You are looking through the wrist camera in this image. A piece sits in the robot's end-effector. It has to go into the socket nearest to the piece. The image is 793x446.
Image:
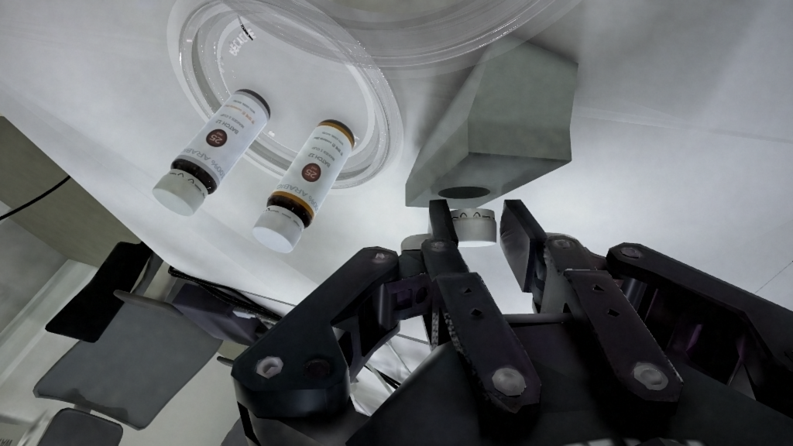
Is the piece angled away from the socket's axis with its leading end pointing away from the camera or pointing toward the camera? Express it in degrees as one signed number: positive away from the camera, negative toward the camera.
-0.2
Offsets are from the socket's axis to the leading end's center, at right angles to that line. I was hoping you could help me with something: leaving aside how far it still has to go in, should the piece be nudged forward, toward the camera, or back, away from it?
back
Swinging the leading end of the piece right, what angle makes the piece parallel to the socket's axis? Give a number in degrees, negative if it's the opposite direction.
0.4
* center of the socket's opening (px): (463, 193)
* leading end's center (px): (469, 212)
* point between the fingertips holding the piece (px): (470, 221)
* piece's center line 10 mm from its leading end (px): (470, 236)
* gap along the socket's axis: 11 mm
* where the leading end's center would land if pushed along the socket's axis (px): (468, 188)
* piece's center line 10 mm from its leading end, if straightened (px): (470, 236)
